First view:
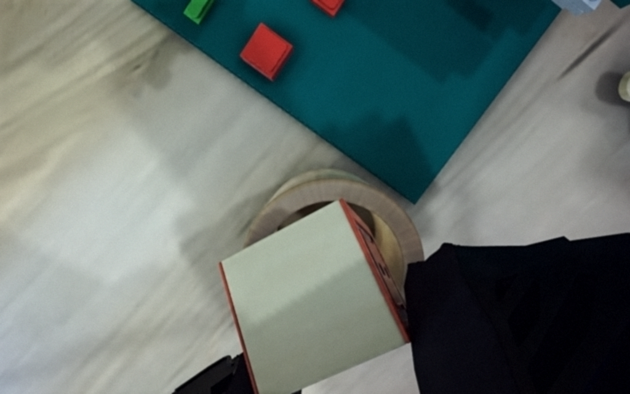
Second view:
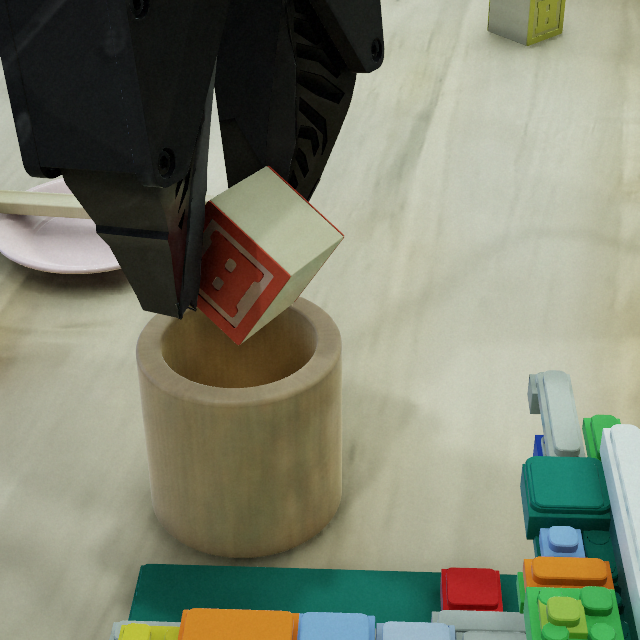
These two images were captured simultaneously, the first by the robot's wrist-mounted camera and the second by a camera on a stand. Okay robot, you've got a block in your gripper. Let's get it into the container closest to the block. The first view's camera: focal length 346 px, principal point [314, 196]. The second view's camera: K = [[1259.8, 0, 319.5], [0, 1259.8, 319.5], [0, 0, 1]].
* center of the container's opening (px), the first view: [333, 271]
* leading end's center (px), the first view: [341, 300]
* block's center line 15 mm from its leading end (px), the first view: [324, 298]
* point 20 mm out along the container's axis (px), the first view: [338, 298]
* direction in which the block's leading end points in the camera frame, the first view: [0.33, 0.29, 0.90]
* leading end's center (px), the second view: [229, 288]
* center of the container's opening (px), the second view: [239, 339]
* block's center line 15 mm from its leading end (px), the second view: [254, 253]
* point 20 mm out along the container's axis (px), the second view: [235, 280]
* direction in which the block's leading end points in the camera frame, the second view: [-0.49, 0.62, 0.61]
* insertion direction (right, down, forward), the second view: [0.01, 0.83, 0.56]
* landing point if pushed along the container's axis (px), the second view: [232, 337]
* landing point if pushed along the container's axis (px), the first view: [336, 277]
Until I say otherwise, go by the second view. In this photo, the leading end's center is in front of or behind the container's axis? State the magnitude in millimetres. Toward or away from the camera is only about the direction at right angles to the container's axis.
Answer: 1 mm behind
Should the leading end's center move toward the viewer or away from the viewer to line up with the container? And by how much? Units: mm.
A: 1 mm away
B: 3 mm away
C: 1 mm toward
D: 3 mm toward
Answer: C
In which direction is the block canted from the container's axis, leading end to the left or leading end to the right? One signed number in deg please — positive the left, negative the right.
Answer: 29
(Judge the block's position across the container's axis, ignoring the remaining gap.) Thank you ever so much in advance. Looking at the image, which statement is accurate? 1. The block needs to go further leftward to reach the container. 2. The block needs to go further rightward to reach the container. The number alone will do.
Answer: 2
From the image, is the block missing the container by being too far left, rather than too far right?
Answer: Yes
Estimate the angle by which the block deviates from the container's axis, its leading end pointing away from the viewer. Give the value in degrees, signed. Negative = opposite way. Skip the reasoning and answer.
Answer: 14
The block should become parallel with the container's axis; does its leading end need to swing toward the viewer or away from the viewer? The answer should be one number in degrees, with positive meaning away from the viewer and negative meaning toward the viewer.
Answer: -14
